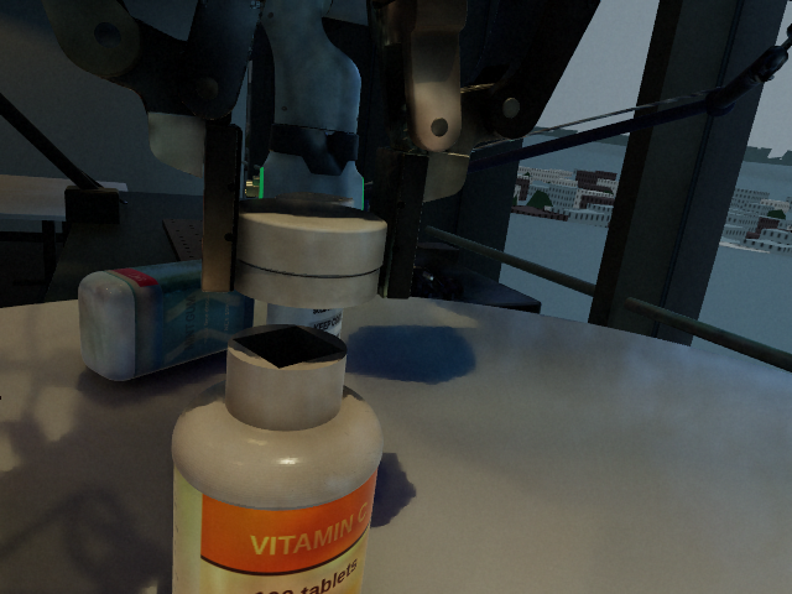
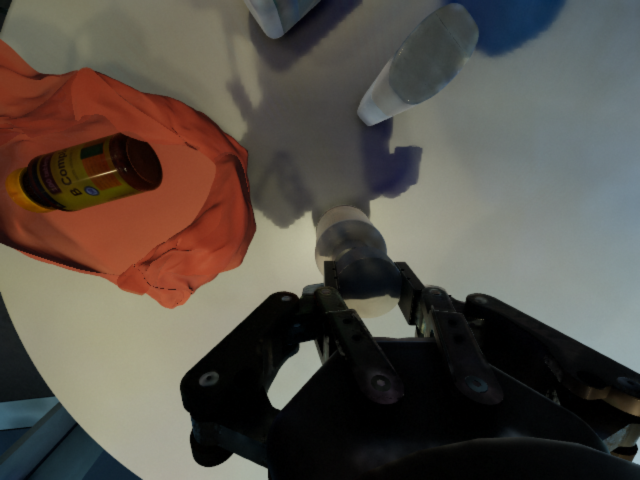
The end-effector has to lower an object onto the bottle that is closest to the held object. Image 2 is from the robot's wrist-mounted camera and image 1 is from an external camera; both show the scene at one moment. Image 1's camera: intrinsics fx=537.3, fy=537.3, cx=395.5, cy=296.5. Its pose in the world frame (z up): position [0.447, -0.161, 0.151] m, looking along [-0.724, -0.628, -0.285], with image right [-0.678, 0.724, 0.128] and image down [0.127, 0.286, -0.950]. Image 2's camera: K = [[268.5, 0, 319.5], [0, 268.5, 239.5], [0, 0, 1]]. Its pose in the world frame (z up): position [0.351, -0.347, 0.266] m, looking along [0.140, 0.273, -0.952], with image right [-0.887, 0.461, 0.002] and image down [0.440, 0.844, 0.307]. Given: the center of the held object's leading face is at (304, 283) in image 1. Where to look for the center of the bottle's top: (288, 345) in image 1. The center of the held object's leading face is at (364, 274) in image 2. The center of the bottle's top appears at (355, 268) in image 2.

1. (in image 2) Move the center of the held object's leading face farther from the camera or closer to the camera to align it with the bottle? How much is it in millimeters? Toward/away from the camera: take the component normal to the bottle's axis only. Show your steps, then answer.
Image 2: leading end at (364, 274), bottle at (355, 268)
Image 1: leading end at (304, 283), bottle at (288, 345)
Let g be the gap along the axis, d the offset away from image 2's camera, and s the offset to the right in image 2
s ≈ 4.3 mm
In image 2 it looks 5.3 mm out along the axis: 0.42 g + 0.91 d - 0.02 s = 5.3
In image 1 it looks 16.3 mm out along the axis: 0.92 g - 0.34 d + 0.19 s = 16.3
Solving: g = 16.2 mm, d = -1.6 mm
Answer: Farther, 1.6 mm

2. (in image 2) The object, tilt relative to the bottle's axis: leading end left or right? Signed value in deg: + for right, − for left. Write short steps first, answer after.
Leading end at (364, 274)
10 mm back along its center line: (366, 282)
If it were straight, that would be at (366, 281)
The difference has a component of 0.1 px left
At about 1.68 px/mm, that's 0.1 / 1.68 = 0.1 mm
Its rear end leans asin(0.1 / 10) = 1° that way, so its leading end points right
Answer: 1

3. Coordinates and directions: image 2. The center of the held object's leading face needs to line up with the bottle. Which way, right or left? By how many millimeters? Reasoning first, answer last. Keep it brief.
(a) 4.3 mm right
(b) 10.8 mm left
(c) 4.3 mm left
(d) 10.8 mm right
Leading end at (364, 274), bottle at (355, 268)
Gap along the axis ≈ 16.2 mm
Pushed straight on, it lands at (360, 264)
Its miss has a component of 6.2 px right
Scale that way ≈ 1.45 px/mm
Offset = 6.2 / 1.45 = 4.3 mm
Answer: c
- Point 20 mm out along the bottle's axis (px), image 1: (294, 272)
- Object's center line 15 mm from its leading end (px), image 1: (309, 227)
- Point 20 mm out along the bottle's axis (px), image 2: (359, 281)
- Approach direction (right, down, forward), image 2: [0.00, -0.31, 0.95]
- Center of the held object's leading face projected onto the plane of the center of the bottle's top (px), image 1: (300, 340)

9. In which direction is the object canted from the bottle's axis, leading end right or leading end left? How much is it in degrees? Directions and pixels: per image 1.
0 deg
